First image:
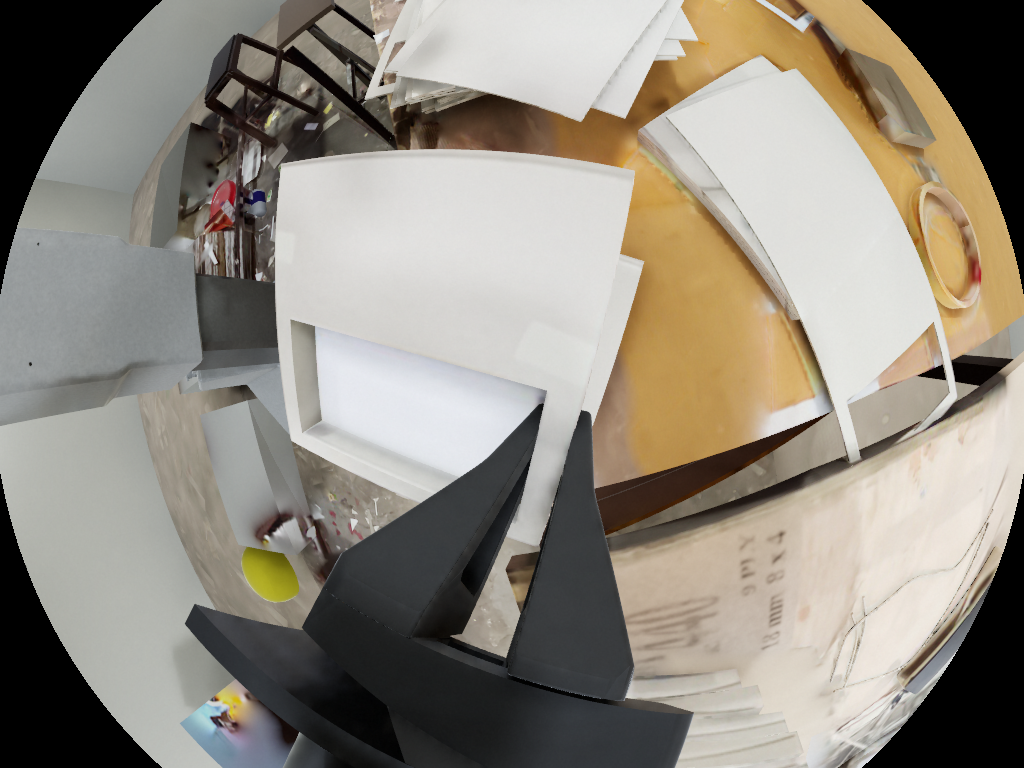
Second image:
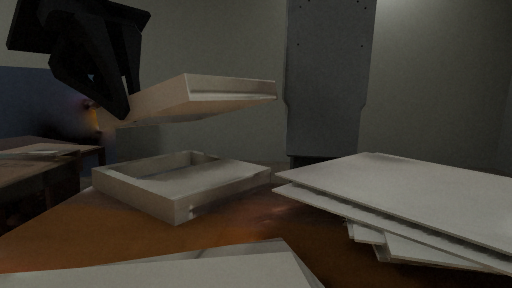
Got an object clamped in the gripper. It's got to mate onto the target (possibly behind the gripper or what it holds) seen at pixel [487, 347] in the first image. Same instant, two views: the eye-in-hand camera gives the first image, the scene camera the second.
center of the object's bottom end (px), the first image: [421, 333]
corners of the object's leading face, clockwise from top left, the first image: [316, 167], [633, 184], [550, 514], [317, 423]
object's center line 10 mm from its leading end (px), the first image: [406, 340]
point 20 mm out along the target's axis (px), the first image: [472, 347]
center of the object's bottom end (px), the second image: [193, 113]
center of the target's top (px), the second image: [184, 167]
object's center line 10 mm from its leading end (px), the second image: [191, 103]
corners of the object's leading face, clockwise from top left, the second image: [99, 130], [189, 100], [278, 99], [195, 121]
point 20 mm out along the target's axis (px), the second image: [184, 147]
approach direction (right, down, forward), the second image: [-0.03, 0.98, 0.19]
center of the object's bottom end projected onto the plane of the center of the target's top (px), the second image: [193, 166]
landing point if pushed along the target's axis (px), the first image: [472, 336]
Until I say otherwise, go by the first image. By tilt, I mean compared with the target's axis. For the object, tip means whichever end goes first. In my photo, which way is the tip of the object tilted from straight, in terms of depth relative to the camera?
Toward the camera
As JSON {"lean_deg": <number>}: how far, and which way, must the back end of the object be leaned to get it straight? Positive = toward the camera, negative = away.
{"lean_deg": 4}
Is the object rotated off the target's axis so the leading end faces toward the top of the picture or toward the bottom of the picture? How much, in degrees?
15 degrees up
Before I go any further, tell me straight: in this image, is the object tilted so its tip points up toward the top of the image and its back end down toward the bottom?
Yes
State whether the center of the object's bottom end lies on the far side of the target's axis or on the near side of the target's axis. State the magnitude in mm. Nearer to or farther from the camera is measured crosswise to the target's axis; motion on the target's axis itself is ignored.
8 mm to the far side
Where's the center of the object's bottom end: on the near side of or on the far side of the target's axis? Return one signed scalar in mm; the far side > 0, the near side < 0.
8
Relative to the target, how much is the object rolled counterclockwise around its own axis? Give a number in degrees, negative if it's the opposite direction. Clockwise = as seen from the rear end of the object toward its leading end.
3
